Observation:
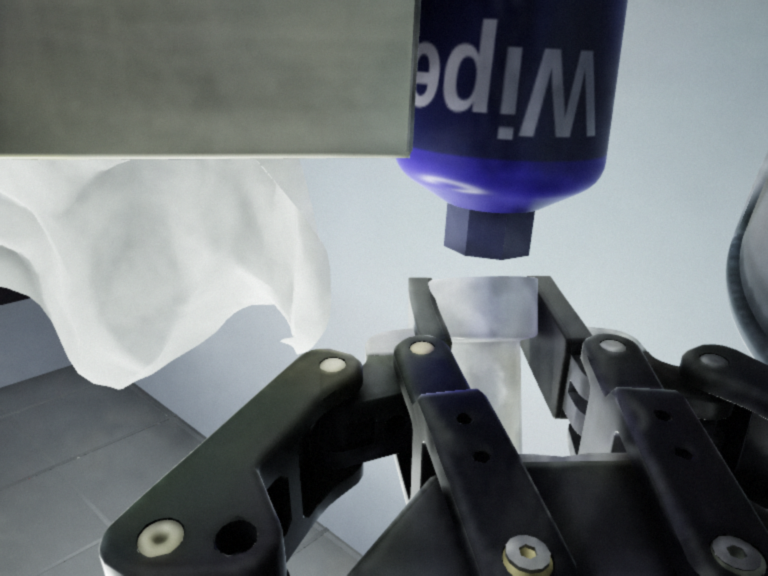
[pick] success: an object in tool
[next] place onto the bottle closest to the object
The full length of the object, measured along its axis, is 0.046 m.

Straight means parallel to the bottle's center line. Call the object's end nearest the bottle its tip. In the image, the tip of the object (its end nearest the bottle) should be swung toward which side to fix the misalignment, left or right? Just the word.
right
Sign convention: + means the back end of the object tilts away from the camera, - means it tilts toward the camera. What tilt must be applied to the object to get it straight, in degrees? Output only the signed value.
+23.4
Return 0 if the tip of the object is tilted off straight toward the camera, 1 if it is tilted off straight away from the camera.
1
